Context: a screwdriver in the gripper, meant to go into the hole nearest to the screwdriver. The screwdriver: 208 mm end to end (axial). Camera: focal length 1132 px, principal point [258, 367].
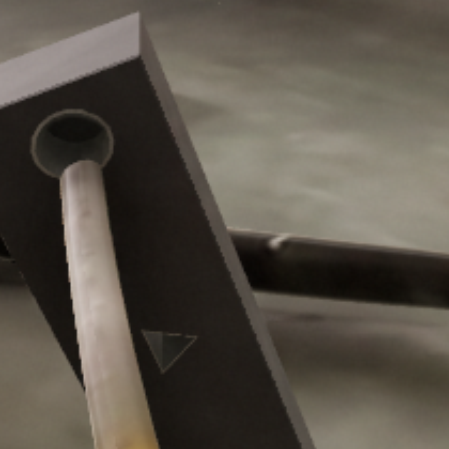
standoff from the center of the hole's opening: 3.8 mm
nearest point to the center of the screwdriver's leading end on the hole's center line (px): [70, 158]
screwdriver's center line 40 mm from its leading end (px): [118, 415]
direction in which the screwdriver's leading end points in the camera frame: [-0.20, -0.67, 0.72]

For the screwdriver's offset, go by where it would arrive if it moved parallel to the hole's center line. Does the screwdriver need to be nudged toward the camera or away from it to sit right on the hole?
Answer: Toward it

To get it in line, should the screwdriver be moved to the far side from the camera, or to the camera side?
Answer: To the camera side, 1.6 mm.
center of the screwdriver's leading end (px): [80, 172]

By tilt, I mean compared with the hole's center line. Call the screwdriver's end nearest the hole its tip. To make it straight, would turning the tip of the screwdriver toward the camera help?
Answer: No

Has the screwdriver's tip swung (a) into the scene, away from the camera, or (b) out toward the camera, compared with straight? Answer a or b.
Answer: b

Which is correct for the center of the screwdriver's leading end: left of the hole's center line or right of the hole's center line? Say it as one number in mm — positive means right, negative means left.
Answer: 1.3

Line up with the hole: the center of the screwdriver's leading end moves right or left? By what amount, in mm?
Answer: left, 1.3 mm
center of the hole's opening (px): [72, 145]

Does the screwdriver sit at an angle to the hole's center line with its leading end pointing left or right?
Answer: left

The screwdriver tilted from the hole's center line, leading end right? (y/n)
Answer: no
